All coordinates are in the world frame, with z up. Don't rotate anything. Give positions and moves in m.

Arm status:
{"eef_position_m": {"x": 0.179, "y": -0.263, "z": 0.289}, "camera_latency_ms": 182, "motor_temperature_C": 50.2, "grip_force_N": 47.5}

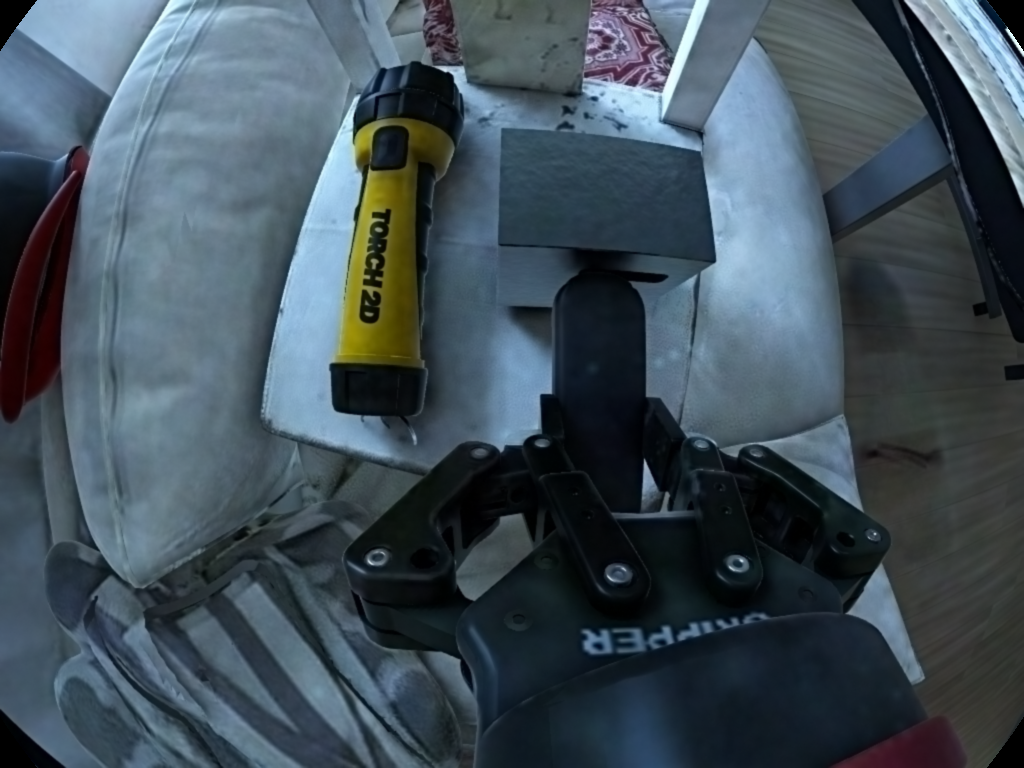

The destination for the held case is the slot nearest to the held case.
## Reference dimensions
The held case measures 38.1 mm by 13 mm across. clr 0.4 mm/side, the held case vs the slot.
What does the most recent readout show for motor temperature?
50.2 C

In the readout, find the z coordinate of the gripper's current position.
0.289 m
